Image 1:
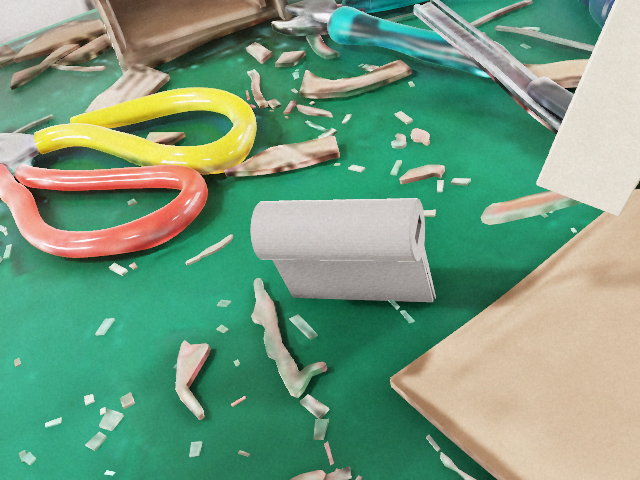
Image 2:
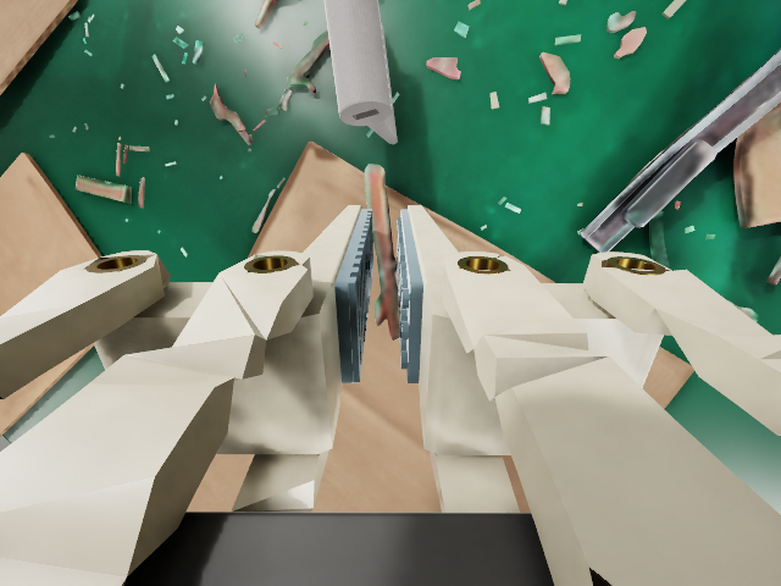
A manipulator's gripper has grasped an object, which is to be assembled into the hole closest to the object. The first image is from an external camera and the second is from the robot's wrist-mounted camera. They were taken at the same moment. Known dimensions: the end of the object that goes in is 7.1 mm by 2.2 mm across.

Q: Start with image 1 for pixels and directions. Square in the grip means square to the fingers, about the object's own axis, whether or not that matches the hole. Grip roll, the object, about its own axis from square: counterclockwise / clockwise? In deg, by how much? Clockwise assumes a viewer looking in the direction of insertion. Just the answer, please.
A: Counterclockwise, 10°
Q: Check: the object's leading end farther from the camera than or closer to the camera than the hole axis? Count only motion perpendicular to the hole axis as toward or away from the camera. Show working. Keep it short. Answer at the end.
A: Image 1: leading end at (482, 217), hole at (418, 230)
Image 2: leading end at (372, 164), hole at (365, 114)
Let g be the gap along the axis, d the offset away from image 1's camera, and s the offset downward in image 1
s ≈ -3.4 mm
In image 1 it looks 17.0 mm out along the axis: 0.98 g + 0.22 d = 17.0
In image 2 it looks 0.2 mm across the axis (right is positive): 0.87 d - 0.5 s = 0.2
Solving: g = 17.7 mm, d = -1.7 mm
Final answer: Closer
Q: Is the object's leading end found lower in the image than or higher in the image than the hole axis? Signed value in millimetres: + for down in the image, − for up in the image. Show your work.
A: Leading end at (482, 217), hole at (418, 230)
Gap along the axis ≈ 17.8 mm
Pushed straight in, it lands at (416, 217)
Its miss has a component of 12.1 px up in the image
Scale that way ≈ 3.59 px/mm
Offset = 12.1 / 3.59 = 3.4 mm
Final answer: -3.4
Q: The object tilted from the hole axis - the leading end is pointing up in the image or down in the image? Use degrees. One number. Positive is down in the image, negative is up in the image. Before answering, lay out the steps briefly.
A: Leading end at (482, 217)
20 mm back along its center line: (557, 199)
If it were straight, that would be at (560, 216)
The difference has a component of 17.1 px up in the image
At about 3.88 px/mm, that's 17.1 / 3.88 = 4.4 mm
Its rear end leans asin(4.4 / 20) = 13° that way, so its leading end points down in the image
Final answer: 13
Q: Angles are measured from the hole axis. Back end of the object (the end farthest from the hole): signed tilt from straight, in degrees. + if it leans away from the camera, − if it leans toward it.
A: -8°
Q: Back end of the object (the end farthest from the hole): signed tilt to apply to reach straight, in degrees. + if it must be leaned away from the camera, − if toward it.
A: 8°
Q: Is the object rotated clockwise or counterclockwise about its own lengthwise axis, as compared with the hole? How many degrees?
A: Clockwise, 9°
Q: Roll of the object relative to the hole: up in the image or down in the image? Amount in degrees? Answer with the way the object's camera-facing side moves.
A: Up, 9°
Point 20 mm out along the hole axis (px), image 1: (491, 229)
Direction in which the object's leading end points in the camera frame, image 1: [-0.86, 0.22, 0.46]
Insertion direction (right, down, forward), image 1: [-0.94, 0.00, 0.35]
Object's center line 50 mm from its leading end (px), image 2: (391, 314)
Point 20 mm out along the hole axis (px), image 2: (373, 174)
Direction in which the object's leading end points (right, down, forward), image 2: [-0.12, -0.97, 0.20]
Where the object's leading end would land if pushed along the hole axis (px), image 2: (365, 109)
